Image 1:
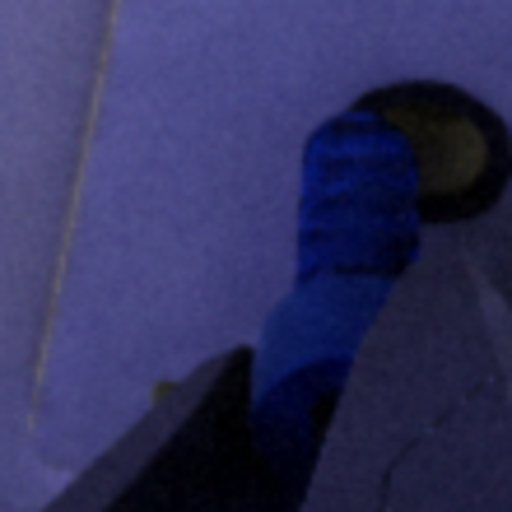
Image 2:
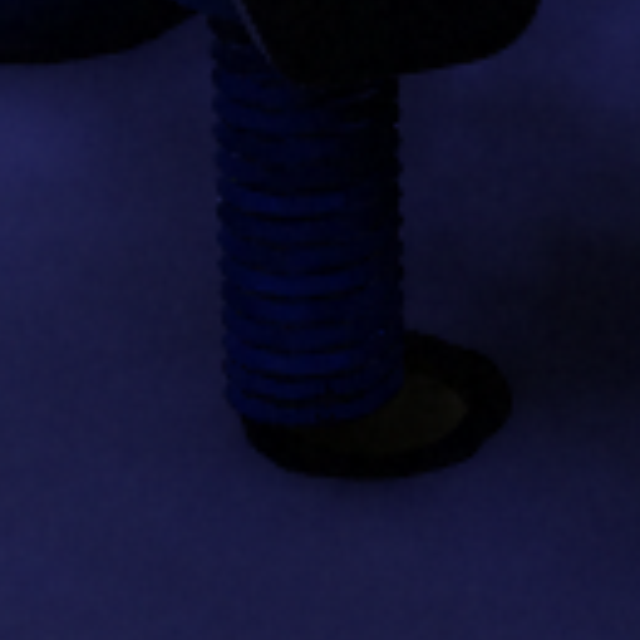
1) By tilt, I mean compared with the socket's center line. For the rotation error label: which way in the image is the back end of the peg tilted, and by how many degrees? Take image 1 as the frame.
Right, 5°
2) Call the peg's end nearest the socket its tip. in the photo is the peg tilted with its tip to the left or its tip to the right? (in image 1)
left
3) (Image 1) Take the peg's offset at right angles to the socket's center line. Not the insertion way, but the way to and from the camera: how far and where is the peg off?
1.1 mm too close to the camera
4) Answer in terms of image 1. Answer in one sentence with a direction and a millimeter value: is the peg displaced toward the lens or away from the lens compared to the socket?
It is displaced 1.1 mm toward the lens.
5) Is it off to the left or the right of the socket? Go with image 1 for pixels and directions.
left
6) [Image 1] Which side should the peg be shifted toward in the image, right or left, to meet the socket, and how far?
Right, 4.5 mm
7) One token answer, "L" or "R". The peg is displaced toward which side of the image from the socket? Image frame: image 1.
L
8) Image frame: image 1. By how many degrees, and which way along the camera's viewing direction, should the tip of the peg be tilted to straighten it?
2° toward the camera
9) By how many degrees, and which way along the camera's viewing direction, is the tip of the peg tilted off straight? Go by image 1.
2° away from the camera
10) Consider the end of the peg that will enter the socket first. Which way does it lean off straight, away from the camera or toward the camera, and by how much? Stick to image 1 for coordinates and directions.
Away from the camera, 2°
